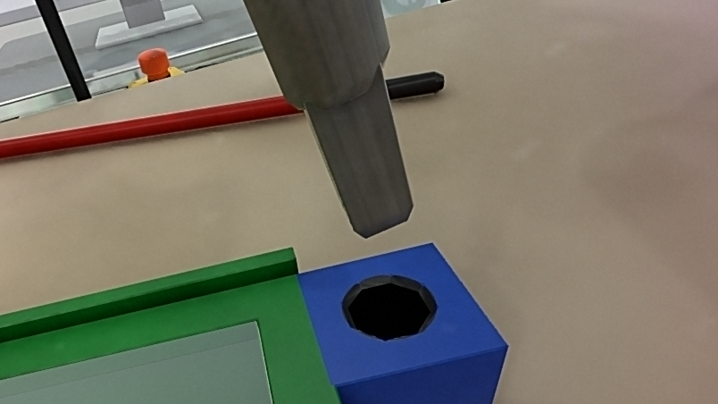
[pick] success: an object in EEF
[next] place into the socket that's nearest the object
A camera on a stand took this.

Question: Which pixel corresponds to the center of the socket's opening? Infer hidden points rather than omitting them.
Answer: [388, 305]
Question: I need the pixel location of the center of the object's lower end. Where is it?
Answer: [379, 217]
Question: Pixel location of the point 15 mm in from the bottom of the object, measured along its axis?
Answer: [349, 123]
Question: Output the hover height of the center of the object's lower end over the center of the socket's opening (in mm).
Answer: 21.7
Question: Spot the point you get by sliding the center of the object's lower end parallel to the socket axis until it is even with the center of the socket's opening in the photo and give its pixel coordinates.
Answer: [380, 325]
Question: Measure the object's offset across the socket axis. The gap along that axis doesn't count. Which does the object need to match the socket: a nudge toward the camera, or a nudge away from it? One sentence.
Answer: It needs a nudge away from the camera.
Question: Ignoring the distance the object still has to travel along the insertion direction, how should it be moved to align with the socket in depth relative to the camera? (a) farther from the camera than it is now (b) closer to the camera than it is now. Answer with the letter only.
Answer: a
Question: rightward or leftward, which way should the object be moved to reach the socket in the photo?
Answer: rightward
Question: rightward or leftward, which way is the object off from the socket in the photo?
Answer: leftward
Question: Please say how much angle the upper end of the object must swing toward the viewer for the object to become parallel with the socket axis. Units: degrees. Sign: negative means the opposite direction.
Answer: -10.1
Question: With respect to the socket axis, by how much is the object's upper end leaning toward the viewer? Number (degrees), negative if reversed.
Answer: +10.1
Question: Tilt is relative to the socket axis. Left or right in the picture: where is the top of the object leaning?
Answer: Left
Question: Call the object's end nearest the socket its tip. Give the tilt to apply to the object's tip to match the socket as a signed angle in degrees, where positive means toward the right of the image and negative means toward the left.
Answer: -12.2°
